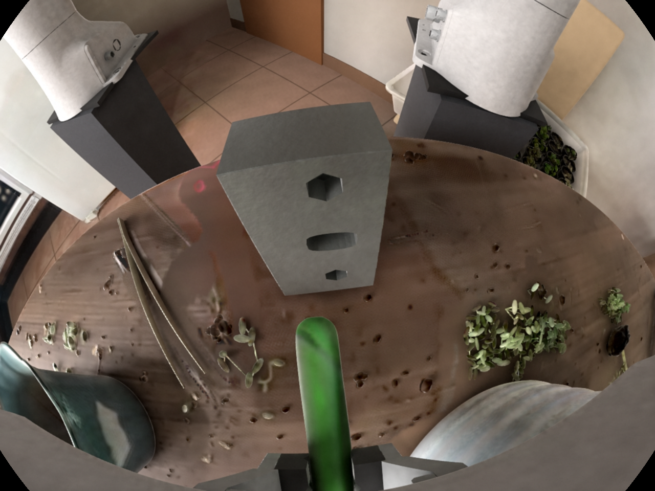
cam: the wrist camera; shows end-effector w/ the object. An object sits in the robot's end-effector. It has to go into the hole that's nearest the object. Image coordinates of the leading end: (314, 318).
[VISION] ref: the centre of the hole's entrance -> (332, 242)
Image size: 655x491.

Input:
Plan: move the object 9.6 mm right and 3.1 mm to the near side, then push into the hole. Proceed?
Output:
Yes. It's already straight, so go ahead.

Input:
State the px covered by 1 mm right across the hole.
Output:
2.4

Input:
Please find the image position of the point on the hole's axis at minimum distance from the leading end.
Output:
(340, 313)

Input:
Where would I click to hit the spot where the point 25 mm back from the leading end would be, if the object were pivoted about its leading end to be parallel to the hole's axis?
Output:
(320, 385)

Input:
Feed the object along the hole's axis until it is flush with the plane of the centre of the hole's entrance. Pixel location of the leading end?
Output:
(309, 248)
